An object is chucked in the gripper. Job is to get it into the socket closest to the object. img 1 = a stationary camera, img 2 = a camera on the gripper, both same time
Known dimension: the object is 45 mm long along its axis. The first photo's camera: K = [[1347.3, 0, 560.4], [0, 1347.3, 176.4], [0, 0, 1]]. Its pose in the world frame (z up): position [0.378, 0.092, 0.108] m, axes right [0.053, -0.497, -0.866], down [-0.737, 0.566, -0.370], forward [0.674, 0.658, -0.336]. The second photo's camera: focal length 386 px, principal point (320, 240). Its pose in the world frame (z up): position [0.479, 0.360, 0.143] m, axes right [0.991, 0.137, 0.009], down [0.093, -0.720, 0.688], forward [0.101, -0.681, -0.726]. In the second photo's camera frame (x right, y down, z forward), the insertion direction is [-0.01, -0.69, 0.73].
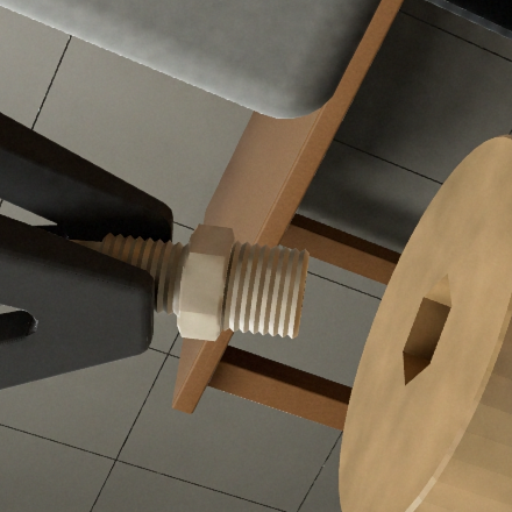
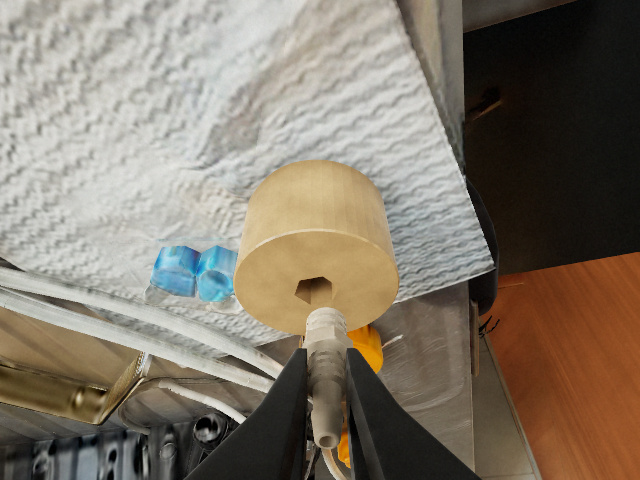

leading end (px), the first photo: (303, 294)
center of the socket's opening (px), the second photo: (316, 291)
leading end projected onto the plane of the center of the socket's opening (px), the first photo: (412, 334)

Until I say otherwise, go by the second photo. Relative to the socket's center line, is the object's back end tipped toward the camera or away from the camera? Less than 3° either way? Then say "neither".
toward

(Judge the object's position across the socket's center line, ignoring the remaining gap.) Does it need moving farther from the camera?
Yes.

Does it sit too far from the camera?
No.

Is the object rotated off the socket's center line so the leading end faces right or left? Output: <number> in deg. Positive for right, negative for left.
+1
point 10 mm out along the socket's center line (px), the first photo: (364, 306)
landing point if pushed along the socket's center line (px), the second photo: (325, 282)
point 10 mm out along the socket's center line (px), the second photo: (316, 312)
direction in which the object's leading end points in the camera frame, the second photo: [0.01, -0.43, 0.90]
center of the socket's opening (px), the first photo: (426, 329)
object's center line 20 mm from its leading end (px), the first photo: (164, 277)
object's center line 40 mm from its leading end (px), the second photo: (327, 425)

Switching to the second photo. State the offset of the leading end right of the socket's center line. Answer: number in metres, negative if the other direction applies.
+0.0033

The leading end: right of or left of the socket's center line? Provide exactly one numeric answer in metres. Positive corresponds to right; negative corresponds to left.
+0.0033
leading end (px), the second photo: (326, 322)

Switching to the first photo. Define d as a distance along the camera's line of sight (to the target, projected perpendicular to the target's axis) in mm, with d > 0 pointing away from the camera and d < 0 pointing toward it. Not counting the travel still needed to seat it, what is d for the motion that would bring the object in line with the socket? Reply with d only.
-6.1

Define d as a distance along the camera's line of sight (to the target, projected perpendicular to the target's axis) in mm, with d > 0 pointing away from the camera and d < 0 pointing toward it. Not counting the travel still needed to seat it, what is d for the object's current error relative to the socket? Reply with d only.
6.1
